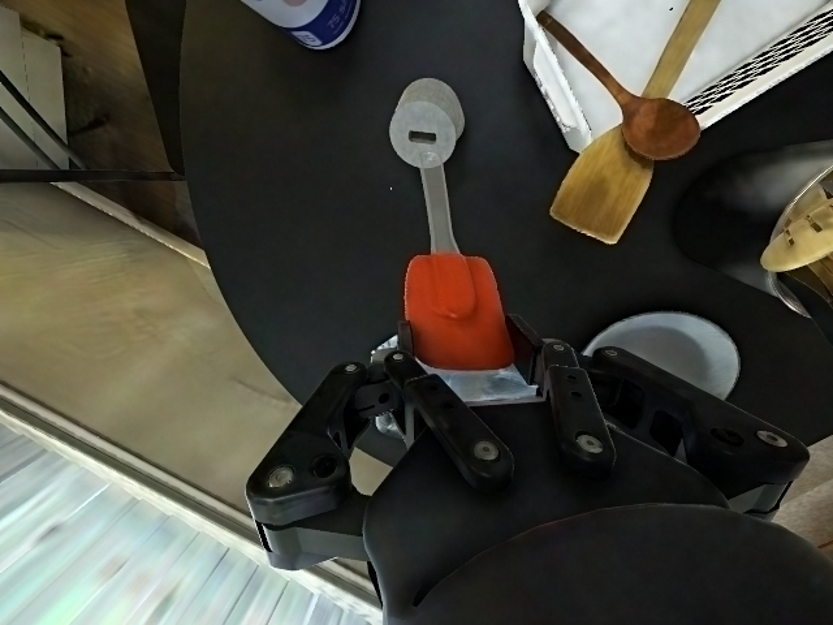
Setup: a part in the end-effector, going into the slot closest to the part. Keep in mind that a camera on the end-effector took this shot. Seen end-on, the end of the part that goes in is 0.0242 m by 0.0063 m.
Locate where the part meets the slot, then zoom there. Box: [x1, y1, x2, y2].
[360, 80, 500, 220]
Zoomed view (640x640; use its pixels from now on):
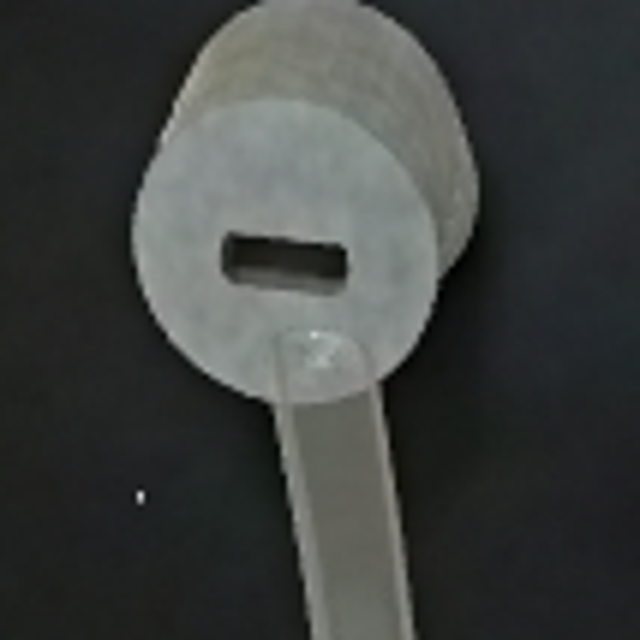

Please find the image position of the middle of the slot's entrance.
(284, 265)

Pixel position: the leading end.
(314, 336)

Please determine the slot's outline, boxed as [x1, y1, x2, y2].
[219, 232, 349, 295]

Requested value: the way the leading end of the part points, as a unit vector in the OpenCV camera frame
[-0.05, -0.76, 0.65]

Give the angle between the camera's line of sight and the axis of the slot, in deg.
32

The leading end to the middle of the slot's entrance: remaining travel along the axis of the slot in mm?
13 mm

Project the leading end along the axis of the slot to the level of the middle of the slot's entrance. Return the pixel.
(324, 301)

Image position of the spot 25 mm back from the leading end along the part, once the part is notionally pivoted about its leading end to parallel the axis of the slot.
(294, 406)

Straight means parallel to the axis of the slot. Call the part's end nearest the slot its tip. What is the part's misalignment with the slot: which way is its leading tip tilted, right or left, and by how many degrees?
Left, 11 degrees

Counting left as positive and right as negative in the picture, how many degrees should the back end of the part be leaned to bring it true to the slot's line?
11°

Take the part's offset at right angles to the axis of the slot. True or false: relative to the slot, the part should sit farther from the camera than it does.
False

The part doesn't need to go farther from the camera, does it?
No, it doesn't.

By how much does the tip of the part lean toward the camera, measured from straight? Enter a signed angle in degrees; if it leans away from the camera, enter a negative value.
-14°
